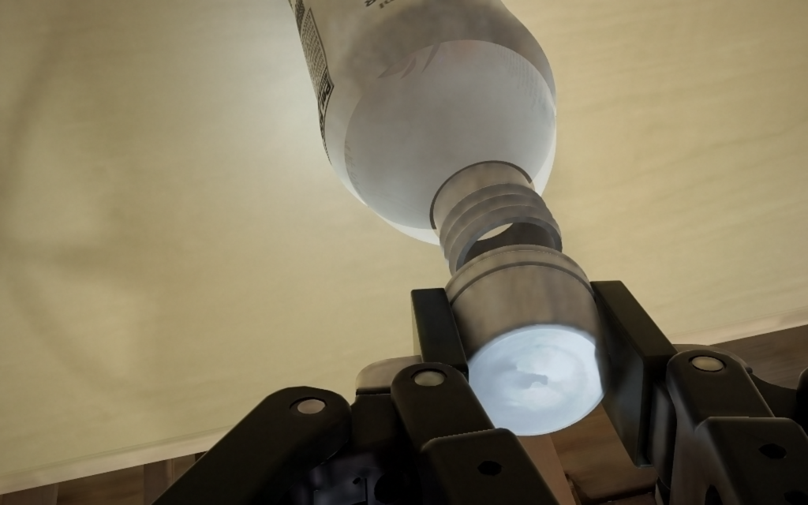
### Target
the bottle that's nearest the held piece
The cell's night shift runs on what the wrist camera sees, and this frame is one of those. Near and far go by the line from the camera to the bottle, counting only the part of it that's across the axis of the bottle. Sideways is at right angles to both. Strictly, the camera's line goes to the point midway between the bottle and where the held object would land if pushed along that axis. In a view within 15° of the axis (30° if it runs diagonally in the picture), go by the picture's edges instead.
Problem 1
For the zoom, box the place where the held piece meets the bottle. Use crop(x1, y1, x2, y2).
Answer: crop(360, 160, 630, 430)
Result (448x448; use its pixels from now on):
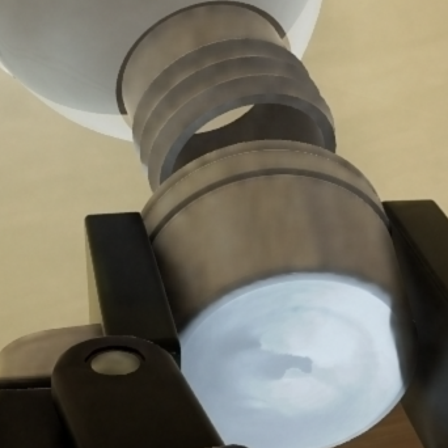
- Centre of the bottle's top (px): (248, 167)
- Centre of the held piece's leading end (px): (257, 244)
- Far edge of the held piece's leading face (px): (297, 331)
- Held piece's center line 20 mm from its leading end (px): (287, 351)
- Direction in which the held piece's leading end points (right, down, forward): [-0.05, -0.56, 0.83]
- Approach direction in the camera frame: [-0.21, -0.63, 0.75]
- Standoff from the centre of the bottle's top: 13.9 mm
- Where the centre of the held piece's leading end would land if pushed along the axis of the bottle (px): (225, 175)
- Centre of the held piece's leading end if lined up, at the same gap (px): (281, 236)
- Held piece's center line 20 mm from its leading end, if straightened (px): (311, 361)

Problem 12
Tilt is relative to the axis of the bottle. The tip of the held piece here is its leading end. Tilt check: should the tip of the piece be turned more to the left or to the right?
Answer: left

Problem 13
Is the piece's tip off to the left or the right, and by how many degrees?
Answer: The right, 6°

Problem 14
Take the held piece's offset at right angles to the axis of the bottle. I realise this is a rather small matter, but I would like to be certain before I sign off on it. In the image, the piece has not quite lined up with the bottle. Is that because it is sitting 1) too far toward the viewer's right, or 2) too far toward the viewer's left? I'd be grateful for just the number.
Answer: 2

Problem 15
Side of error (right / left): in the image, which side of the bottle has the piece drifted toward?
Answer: Left

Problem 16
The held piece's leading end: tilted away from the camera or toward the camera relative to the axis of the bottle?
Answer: Away

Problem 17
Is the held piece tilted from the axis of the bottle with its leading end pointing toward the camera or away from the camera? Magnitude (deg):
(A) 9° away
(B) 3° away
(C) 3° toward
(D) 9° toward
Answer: A
